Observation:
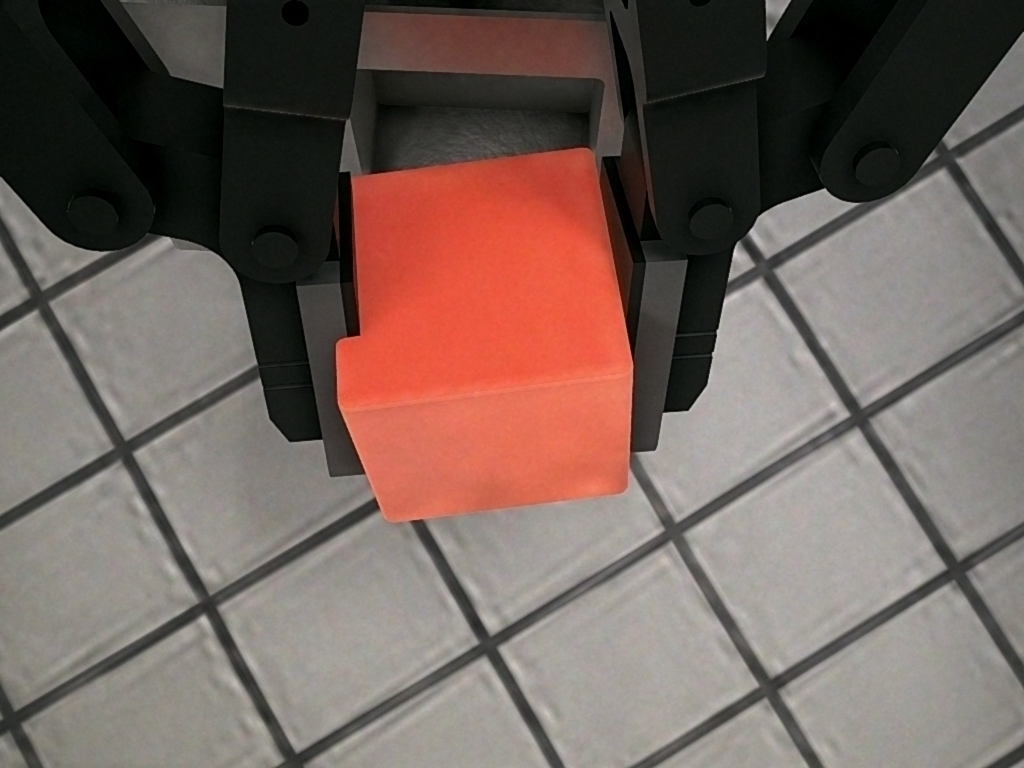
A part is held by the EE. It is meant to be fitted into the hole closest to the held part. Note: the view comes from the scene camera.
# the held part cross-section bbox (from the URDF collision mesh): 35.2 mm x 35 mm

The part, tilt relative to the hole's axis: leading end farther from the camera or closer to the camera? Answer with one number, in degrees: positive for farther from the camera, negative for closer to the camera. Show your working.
If it were straight, the part would be seen about 62° from end-on
It's seen about 52° from end-on
Its rear end leans 62 - 52 = 10° closer to the camera, so its leading end points farther from the camera
Answer: +10
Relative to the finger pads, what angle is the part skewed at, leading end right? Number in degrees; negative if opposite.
0
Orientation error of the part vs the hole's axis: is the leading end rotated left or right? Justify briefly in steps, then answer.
Leading end at [473, 239]
30 mm back along its center line: [493, 419]
If it were straight, that would be at [461, 435]
The difference has a component of 30.7 px right
At about 7.46 px/mm, that's 30.7 / 7.46 = 4.1 mm
Its rear end leans asin(4.1 / 30) = 8° that way, so its leading end points left
Answer: left
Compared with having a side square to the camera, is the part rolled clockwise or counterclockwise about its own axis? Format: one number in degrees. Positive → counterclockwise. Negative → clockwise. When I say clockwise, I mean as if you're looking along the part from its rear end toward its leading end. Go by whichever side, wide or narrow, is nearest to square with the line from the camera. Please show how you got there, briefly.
Across its leading end, its midline runs from [352, 254] to [593, 223]
Square to the camera, that would run from [352, 252] to [593, 226]
So it's rolled about 2° counterclockwise
Answer: +2
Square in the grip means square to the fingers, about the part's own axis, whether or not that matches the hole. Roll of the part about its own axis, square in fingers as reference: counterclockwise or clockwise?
counterclockwise
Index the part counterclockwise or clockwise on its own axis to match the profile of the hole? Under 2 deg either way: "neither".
clockwise
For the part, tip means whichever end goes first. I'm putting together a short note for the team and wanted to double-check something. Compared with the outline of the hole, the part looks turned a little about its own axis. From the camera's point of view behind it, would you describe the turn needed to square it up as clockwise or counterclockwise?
Clockwise
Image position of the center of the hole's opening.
[475, 145]
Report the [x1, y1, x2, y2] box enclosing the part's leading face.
[328, 141, 594, 320]
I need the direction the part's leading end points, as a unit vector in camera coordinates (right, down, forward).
[-0.11, -0.86, 0.51]
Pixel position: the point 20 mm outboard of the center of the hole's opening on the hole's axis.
[467, 265]
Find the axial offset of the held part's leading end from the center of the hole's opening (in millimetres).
15.9 mm
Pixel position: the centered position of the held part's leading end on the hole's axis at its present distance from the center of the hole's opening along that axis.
[469, 239]
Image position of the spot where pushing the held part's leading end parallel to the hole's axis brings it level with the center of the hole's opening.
[479, 144]
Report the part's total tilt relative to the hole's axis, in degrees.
13 deg
